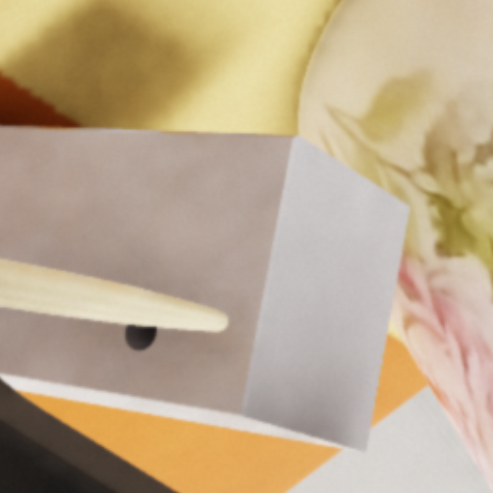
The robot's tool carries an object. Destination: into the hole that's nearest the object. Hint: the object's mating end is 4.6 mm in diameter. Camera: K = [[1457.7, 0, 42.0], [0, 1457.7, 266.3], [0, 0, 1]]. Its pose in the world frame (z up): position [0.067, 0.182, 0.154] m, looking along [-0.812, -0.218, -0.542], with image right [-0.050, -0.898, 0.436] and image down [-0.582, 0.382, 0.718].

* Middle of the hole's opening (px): [140, 332]
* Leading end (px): [222, 321]
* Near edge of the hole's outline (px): [155, 337]
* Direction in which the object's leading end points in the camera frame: [0.71, 0.13, 0.69]
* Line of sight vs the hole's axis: 35°
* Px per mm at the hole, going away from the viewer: 5.9
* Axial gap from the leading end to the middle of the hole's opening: 2.9 mm
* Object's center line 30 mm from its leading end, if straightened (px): [92, 271]
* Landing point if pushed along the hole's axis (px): [233, 326]

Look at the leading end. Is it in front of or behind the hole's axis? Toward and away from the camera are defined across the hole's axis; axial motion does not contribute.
In front

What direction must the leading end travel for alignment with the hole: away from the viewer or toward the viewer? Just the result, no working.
Away

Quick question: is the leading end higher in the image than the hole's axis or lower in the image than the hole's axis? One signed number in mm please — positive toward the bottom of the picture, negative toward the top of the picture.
-5.1

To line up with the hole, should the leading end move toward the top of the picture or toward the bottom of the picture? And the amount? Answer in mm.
Down, 5.1 mm

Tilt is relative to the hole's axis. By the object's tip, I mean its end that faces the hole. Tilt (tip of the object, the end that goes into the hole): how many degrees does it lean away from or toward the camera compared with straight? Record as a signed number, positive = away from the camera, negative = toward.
-7°

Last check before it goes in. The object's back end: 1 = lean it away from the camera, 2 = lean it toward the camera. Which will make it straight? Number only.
2

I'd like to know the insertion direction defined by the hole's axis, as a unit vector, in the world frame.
[-0.79, -0.62, 0.00]

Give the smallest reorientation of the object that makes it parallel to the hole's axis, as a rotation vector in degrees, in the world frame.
[1, -2, -10]

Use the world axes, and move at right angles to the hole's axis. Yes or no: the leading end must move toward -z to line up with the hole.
Yes
